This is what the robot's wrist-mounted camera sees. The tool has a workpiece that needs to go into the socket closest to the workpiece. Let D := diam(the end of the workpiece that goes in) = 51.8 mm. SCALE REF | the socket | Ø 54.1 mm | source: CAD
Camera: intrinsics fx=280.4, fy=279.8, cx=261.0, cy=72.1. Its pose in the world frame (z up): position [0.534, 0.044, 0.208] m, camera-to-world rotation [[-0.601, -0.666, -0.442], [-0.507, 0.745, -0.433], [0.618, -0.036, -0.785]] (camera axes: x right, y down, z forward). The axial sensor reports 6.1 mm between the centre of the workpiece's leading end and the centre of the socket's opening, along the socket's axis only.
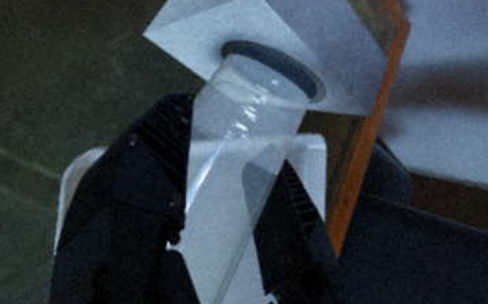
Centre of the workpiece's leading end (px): (268,78)
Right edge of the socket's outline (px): (314,96)
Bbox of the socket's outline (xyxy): [228, 46, 317, 99]
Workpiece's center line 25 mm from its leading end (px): (244,120)
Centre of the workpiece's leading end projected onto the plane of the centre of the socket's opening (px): (273,69)

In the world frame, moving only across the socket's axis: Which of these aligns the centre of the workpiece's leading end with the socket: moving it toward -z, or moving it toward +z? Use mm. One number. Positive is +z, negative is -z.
-7.6

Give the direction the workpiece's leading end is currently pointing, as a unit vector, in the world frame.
[0.16, -0.97, 0.17]

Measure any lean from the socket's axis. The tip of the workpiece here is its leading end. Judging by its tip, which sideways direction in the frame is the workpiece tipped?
Right

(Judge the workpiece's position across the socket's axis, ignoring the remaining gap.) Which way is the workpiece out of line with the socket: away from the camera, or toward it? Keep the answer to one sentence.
It is out of line toward the camera.

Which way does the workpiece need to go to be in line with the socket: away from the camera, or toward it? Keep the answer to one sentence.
It needs to go away from the camera.

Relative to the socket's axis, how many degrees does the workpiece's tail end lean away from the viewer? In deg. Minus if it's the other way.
9

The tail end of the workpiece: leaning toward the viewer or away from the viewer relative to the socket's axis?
Away
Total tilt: 10 degrees
